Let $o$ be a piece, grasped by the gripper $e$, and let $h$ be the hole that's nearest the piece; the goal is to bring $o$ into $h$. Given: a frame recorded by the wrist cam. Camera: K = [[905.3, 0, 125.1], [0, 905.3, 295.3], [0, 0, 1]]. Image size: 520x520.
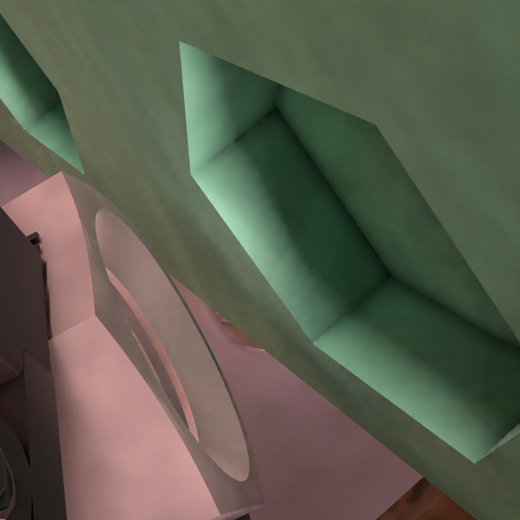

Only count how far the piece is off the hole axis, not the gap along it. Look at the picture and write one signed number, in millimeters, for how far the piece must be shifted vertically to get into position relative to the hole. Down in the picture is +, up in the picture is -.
+3.7 mm
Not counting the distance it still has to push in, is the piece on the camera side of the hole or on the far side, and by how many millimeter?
On the far side, 12.9 mm.
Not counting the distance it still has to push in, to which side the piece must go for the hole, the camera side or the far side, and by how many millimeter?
To the camera side, 12.9 mm.
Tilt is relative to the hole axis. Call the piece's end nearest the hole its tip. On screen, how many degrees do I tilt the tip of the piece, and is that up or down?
12°, up
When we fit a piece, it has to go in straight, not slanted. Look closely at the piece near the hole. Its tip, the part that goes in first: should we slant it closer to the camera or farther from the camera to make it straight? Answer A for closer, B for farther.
B
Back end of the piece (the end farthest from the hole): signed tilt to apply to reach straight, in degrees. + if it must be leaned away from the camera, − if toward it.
-20°
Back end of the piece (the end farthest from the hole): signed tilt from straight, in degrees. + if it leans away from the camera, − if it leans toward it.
20°
